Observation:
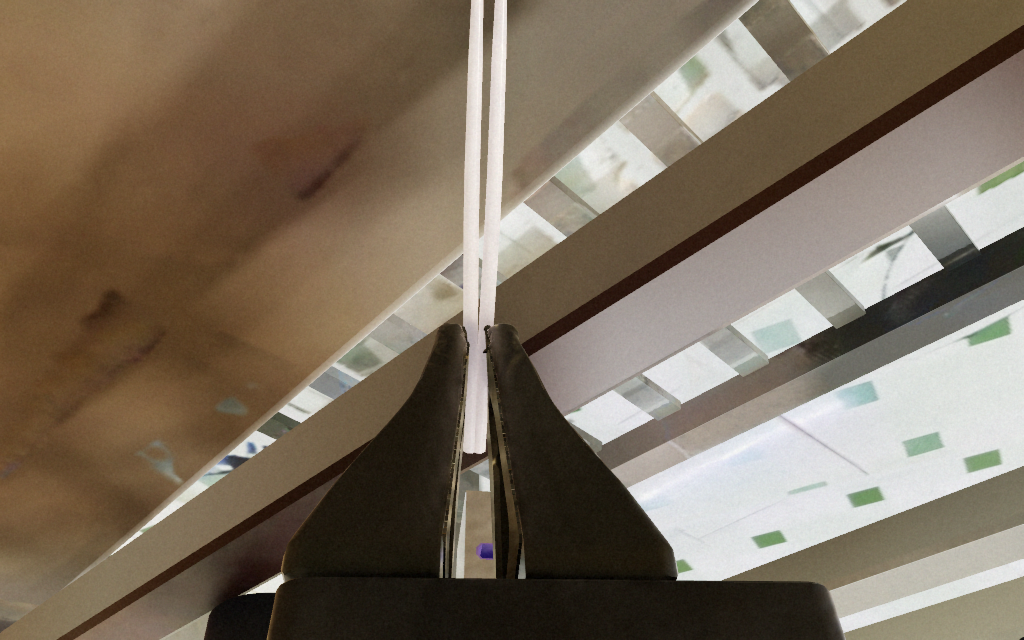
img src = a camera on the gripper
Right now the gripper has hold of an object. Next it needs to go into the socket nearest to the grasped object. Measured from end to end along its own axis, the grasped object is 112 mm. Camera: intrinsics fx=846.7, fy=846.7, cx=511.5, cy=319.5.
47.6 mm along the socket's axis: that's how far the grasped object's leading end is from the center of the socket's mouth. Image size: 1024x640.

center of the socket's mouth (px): [491, 551]
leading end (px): [474, 450]
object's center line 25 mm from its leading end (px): [477, 344]
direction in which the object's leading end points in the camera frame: [-0.04, 0.93, 0.35]
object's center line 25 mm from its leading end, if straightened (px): [484, 379]
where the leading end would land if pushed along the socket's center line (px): [459, 551]
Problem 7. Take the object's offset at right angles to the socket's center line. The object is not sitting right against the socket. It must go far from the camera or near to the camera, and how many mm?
Far from the camera, by 1.5 mm.
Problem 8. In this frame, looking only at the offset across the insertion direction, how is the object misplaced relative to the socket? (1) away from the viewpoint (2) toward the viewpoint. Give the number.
2
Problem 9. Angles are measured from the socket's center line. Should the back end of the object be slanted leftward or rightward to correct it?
It should be slanted rightward.
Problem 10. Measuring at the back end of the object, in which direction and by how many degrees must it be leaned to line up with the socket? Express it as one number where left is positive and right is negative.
-7°
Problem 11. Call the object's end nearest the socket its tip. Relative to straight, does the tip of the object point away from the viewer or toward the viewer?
toward
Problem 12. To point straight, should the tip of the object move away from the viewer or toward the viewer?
away
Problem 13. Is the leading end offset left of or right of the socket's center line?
left
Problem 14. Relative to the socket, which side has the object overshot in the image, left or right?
Left
